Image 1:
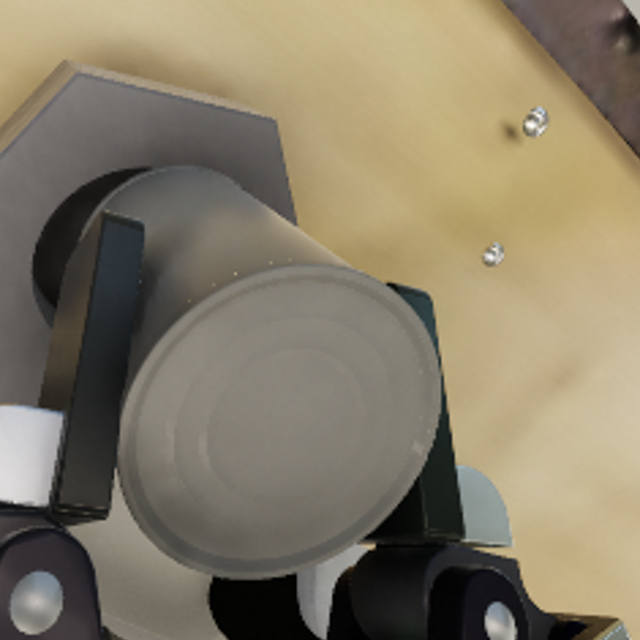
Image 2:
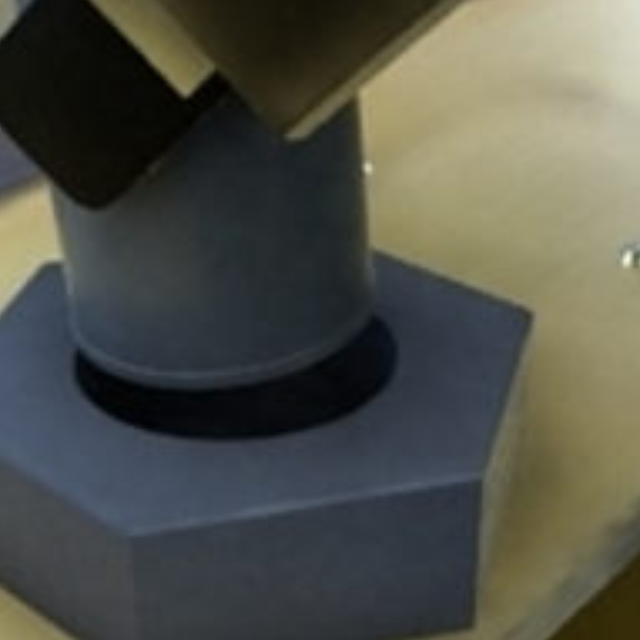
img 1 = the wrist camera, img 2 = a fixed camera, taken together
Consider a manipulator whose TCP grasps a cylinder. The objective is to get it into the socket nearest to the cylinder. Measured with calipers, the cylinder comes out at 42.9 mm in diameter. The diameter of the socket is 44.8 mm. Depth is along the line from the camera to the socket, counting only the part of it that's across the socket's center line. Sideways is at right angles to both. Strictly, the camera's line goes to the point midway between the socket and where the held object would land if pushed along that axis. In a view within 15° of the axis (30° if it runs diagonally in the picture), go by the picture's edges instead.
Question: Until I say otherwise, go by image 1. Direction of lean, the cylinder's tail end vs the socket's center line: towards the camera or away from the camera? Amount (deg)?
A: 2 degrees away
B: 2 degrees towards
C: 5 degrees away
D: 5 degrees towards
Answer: D

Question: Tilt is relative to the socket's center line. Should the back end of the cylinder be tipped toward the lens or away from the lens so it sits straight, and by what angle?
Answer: Away from the lens, 5°

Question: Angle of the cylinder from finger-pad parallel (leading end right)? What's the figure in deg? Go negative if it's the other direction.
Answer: 0
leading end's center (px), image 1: (176, 263)
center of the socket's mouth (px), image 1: (138, 267)
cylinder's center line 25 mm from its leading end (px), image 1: (208, 310)
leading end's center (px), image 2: (223, 306)
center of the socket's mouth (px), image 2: (234, 354)
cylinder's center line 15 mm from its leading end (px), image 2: (210, 209)
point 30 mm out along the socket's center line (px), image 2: (226, 148)
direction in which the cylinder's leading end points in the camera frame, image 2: [0.14, 0.79, 0.59]
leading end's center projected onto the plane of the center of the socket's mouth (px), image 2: (224, 328)
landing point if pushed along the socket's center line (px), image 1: (172, 257)

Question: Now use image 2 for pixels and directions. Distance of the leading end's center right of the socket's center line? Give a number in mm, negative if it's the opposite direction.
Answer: -1
